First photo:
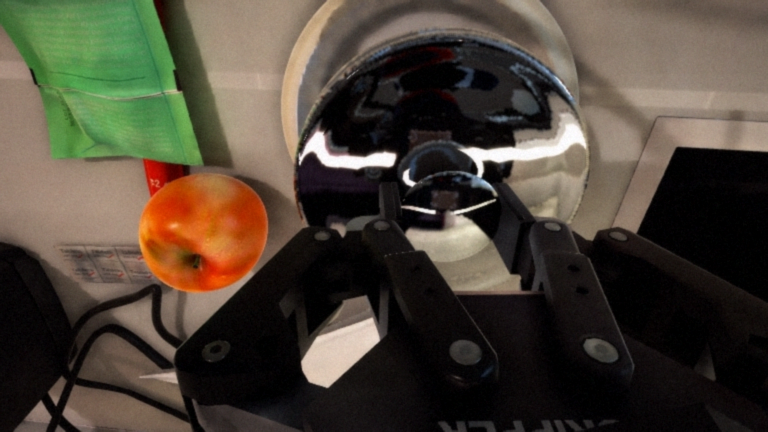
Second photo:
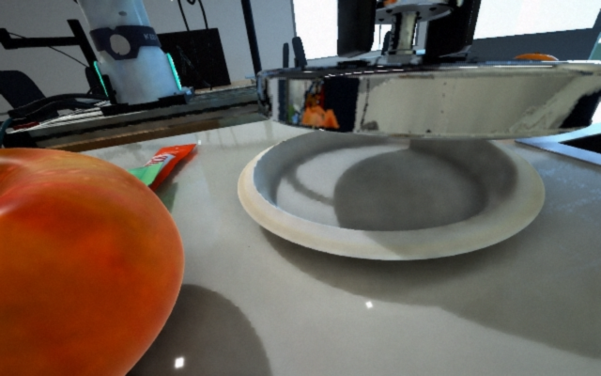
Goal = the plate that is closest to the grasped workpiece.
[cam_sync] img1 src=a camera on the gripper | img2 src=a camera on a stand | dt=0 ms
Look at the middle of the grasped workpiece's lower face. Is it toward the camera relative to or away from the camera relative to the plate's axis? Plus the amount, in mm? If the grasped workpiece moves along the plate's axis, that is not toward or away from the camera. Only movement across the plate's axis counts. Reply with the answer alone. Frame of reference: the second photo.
Toward, 6.0 mm
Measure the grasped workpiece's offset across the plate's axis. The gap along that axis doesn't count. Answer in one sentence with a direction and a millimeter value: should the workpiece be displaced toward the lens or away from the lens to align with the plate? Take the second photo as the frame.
It should be displaced 6.0 mm away from the lens.
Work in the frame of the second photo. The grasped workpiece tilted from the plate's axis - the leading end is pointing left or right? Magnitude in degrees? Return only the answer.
Left, 4°
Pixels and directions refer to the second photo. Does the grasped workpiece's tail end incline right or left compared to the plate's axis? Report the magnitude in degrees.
Right, 4°
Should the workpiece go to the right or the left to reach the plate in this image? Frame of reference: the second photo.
The left
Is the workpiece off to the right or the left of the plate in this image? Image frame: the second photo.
The right
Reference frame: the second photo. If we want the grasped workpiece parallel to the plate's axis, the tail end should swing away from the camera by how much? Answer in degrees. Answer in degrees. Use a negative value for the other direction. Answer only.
-5
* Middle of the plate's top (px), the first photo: (425, 132)
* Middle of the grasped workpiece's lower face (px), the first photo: (436, 176)
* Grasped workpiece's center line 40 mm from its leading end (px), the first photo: (449, 220)
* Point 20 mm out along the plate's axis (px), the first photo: (425, 148)
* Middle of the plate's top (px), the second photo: (368, 157)
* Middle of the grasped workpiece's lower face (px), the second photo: (391, 108)
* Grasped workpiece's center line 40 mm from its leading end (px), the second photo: (405, 8)
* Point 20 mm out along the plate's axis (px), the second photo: (370, 123)
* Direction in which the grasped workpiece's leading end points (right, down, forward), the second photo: [0.02, 0.90, 0.44]
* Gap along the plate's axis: 28.4 mm
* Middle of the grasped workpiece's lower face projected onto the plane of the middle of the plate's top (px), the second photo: (387, 161)
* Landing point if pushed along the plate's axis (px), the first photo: (435, 151)
